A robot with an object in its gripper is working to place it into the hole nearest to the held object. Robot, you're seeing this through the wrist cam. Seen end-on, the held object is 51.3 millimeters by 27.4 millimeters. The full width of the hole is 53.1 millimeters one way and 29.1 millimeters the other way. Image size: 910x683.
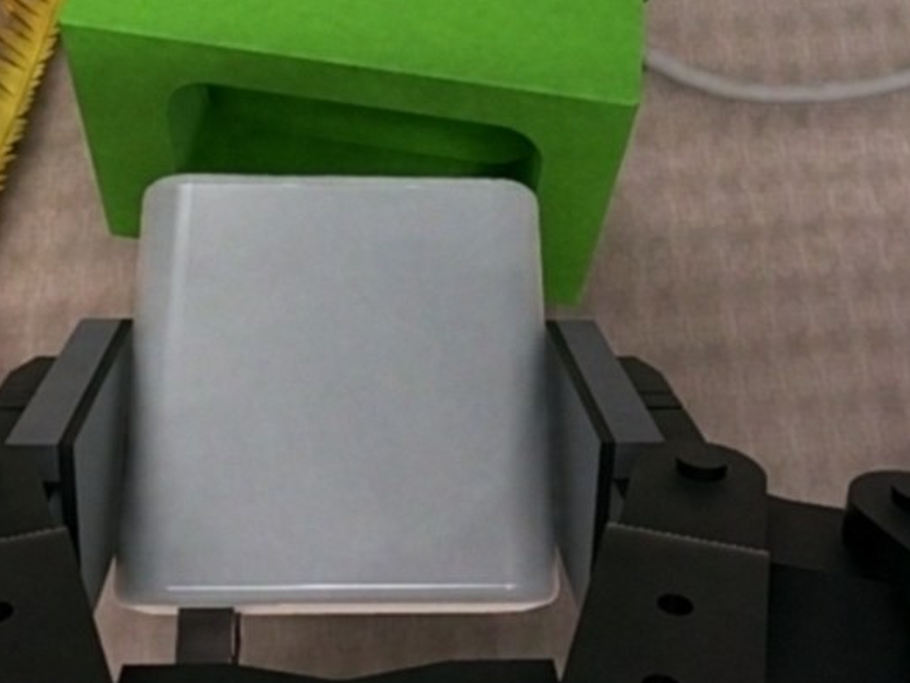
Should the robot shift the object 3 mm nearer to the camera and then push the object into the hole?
Not yet. That move goes the wrong way. Swing the object's tail end 12 deg to the left and 15 deg nearer to the camera, pivoting on its leading end. Shift the object 3 mm further from the camera. Then slide it straight in.
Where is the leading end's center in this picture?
(342, 210)
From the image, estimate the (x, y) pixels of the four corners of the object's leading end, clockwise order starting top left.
(137, 167), (543, 174), (512, 245), (166, 241)
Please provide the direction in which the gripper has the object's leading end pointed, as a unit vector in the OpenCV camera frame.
[-0.01, -0.93, 0.36]
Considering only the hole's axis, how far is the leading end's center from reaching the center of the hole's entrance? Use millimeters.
10 mm
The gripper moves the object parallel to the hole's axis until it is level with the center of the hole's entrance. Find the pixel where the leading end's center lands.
(354, 158)
